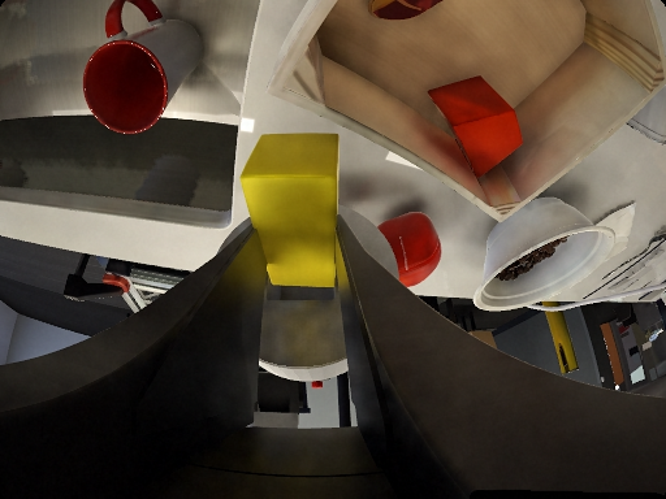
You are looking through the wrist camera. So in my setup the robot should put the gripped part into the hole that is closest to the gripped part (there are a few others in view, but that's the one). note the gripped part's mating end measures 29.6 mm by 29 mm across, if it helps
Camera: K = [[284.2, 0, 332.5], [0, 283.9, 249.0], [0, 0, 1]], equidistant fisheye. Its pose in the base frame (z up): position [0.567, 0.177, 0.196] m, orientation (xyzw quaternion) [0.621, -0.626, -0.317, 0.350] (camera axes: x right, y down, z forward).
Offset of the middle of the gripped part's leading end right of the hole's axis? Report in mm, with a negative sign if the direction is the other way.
+3.1
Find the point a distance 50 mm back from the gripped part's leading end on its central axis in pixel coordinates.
(294, 175)
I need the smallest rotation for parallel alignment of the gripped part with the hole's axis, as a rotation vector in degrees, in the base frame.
[0, -5, -1]
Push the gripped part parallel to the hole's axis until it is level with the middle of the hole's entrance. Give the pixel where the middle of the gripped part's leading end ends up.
(307, 269)
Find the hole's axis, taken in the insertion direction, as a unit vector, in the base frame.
[-1.00, -0.01, 0.00]
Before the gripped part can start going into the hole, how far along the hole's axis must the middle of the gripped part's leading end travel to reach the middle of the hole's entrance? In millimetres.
8.4 mm
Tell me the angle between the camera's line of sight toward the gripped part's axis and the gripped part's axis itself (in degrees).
37°
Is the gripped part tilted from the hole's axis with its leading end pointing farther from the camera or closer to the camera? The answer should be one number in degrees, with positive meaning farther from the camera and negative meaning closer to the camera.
-5
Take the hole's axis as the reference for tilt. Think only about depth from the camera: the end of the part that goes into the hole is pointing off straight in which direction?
Toward the camera
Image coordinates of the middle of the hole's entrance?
(301, 270)
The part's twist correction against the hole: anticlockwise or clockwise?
The twist correction is anticlockwise.
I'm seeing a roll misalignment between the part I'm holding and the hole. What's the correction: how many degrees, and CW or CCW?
4° CCW
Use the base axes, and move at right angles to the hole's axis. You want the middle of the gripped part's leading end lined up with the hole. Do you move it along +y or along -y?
+y
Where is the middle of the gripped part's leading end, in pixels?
(306, 261)
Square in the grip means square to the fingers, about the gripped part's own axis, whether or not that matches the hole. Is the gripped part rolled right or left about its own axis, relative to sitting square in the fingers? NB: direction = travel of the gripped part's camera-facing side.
Left
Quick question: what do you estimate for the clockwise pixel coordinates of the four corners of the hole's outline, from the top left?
(271, 244), (333, 243), (335, 299), (266, 300)
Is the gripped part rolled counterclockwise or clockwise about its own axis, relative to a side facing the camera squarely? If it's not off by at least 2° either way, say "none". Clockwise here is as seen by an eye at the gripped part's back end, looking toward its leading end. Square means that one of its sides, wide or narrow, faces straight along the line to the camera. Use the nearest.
Clockwise
